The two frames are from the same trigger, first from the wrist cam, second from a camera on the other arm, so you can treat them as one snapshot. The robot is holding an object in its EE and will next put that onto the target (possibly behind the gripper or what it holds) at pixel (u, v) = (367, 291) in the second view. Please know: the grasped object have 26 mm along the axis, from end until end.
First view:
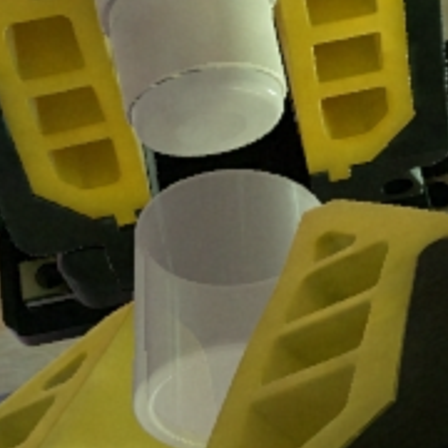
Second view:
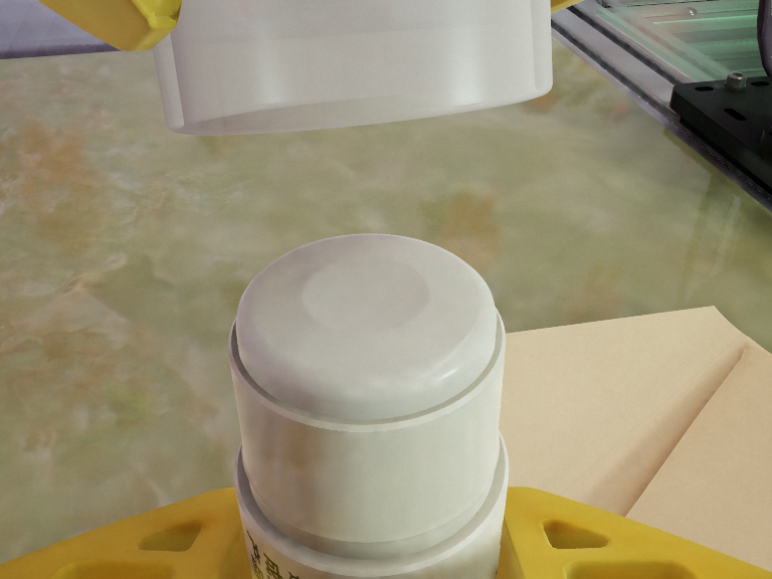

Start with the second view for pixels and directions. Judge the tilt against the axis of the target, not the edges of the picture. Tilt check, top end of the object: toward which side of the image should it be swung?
Right
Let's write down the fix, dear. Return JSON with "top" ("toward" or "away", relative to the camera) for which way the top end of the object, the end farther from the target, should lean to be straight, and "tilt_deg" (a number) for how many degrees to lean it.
{"top": "toward", "tilt_deg": 19}
